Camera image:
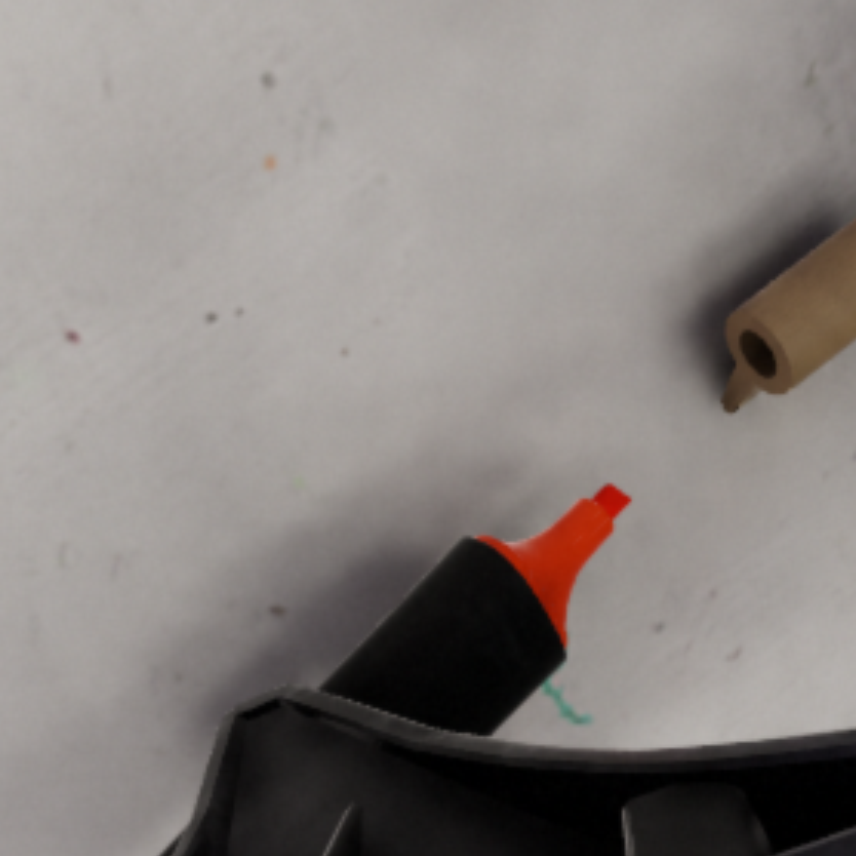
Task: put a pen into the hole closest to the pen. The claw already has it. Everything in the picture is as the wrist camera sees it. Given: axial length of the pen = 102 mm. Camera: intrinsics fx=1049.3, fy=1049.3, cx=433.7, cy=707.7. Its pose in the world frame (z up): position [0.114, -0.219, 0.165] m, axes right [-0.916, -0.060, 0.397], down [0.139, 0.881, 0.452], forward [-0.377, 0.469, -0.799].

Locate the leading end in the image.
(622, 489)
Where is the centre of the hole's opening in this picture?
(758, 354)
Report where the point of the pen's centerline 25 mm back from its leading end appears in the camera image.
(524, 590)
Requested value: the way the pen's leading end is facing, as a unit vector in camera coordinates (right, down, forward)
[0.67, -0.70, 0.23]
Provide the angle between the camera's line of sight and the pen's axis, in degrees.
61
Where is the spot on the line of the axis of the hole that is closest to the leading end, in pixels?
(607, 470)
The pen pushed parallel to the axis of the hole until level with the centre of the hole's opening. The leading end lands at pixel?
(772, 373)
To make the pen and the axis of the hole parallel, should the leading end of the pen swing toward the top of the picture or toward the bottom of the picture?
Down
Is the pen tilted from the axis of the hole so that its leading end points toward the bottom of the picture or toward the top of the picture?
Up
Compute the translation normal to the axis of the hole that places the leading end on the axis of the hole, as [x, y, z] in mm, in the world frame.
[1.8, -2.7, -2.3]
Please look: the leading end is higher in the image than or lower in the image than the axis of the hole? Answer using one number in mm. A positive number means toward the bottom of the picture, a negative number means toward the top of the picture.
4.0
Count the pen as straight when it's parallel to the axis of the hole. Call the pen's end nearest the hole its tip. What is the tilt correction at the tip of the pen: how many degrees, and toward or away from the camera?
11° toward the camera
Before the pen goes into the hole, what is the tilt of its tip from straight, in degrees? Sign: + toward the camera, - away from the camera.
-11°
